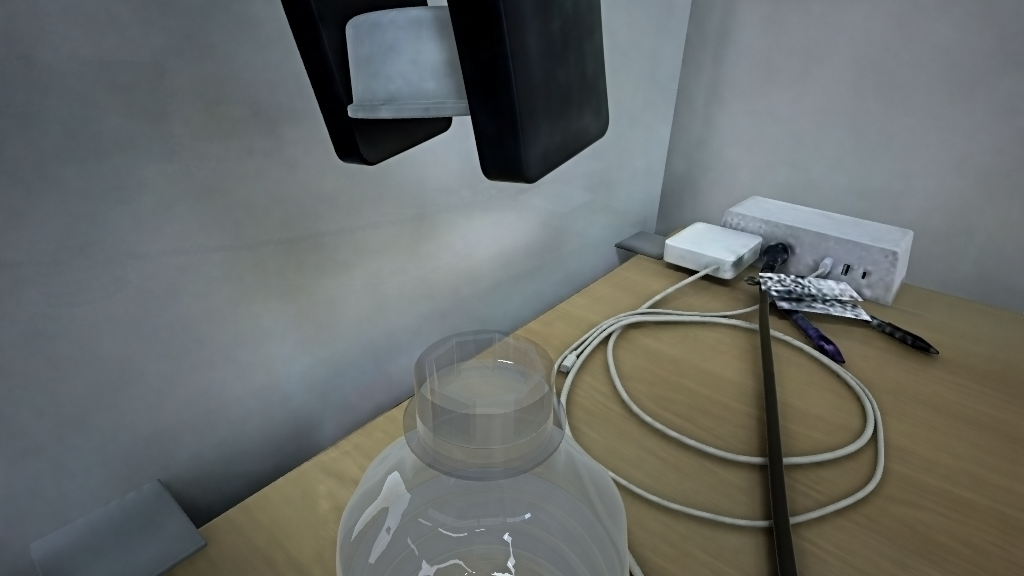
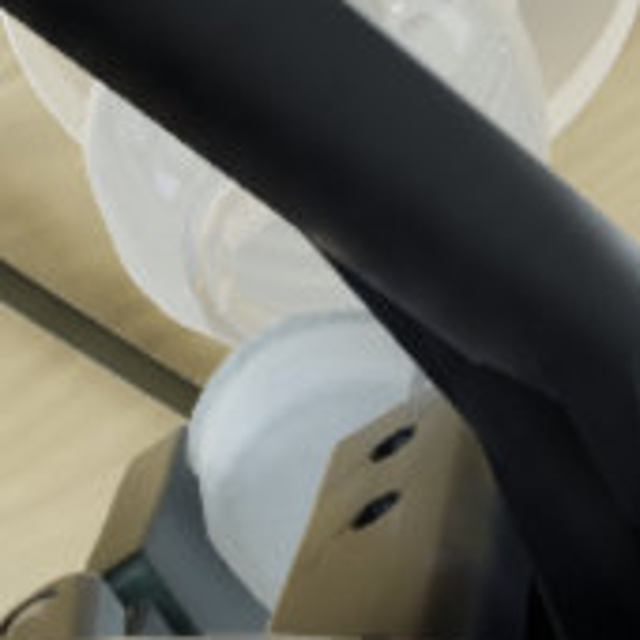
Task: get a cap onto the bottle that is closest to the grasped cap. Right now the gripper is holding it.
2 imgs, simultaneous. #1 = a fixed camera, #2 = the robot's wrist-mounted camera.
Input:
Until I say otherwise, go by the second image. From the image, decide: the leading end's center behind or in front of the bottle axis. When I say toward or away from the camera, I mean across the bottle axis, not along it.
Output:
In front
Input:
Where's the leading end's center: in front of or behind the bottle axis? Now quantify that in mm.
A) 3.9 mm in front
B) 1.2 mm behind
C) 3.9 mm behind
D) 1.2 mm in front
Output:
A
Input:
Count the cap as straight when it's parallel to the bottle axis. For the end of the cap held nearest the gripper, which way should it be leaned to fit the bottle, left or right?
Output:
left
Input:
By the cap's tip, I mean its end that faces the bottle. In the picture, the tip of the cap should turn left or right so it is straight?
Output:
right
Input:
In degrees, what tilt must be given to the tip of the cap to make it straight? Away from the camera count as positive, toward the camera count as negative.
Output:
-2°
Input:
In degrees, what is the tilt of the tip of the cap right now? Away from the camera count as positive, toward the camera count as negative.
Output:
+2°
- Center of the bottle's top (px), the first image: (484, 365)
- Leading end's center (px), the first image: (451, 111)
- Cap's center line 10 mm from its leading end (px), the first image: (445, 36)
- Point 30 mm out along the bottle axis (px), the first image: (484, 204)
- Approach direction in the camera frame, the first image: [-0.02, 0.89, 0.46]
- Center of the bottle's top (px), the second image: (307, 287)
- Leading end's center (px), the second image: (343, 447)
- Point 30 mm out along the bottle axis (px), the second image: (299, 414)
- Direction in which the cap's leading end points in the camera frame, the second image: [-0.08, -0.43, 0.90]
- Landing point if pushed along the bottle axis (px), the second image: (347, 257)
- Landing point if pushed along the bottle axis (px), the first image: (458, 354)
